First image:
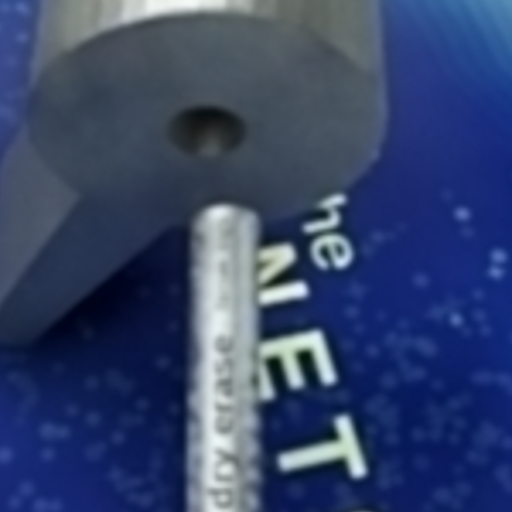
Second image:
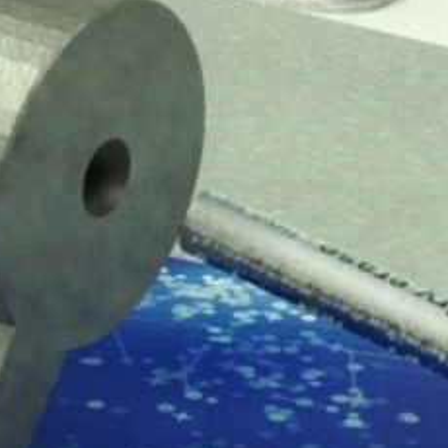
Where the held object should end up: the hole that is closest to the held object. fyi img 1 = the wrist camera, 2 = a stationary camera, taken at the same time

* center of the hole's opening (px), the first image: [206, 131]
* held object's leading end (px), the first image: [225, 218]
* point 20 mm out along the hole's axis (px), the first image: [203, 243]
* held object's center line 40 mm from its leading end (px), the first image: [224, 487]
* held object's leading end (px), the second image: [195, 219]
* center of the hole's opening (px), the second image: [106, 178]
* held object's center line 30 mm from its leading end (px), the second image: [374, 304]
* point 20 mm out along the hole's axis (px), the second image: [224, 215]
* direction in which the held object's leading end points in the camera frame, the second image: [-0.85, -0.40, 0.35]
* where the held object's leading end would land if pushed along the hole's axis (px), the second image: [117, 194]
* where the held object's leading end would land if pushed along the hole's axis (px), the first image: [227, 145]

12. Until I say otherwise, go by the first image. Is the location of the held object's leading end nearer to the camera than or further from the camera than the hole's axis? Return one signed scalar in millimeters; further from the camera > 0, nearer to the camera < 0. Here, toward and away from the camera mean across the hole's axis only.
3.3

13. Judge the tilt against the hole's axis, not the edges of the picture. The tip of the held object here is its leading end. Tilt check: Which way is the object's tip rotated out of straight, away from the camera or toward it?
The tip is rotated 8° toward the camera.

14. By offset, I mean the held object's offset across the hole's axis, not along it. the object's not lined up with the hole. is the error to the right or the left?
to the right

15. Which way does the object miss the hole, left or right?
right

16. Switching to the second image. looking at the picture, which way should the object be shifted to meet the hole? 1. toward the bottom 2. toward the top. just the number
2

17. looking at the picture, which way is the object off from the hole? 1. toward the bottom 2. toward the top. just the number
1

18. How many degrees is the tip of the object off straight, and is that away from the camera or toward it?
4°, toward the camera

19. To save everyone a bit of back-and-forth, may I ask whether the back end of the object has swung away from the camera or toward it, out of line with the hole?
Away
